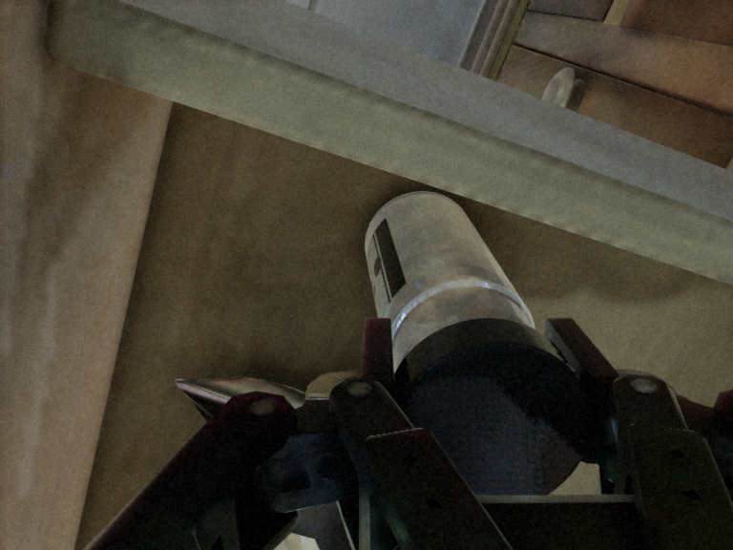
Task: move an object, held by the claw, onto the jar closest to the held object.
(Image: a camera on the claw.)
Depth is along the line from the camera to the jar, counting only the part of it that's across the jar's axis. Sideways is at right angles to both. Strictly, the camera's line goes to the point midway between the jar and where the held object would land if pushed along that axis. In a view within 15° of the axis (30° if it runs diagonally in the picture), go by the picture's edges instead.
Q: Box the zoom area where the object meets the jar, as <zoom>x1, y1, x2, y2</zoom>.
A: <zoom>330, 240, 640, 550</zoom>
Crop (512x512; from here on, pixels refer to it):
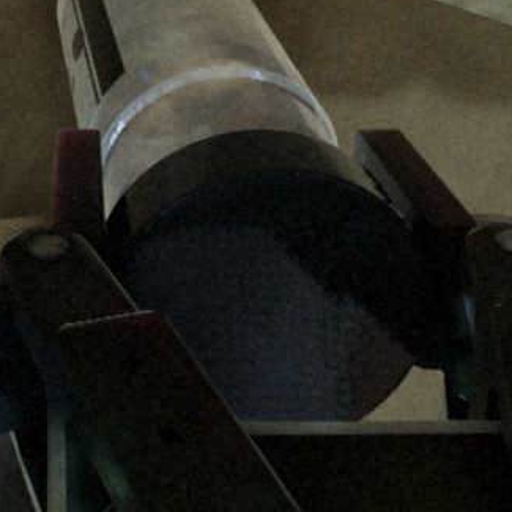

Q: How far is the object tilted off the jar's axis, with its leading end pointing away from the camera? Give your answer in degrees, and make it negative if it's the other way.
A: 6

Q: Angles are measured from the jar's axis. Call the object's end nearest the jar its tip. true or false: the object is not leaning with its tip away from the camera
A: false

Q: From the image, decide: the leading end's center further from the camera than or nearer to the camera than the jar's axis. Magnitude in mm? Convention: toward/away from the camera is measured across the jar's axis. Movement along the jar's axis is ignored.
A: Nearer, 3.2 mm

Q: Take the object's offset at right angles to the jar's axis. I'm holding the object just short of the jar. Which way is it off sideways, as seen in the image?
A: Left.
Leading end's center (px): (247, 269)
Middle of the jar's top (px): (234, 223)
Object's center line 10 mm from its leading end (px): (263, 310)
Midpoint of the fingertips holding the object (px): (219, 177)
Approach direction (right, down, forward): [-0.07, -0.44, 0.89]
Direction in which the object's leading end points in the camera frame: [-0.03, -0.35, 0.94]
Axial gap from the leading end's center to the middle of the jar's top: 15.0 mm
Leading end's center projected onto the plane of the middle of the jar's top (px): (224, 209)
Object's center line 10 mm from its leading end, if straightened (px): (265, 316)
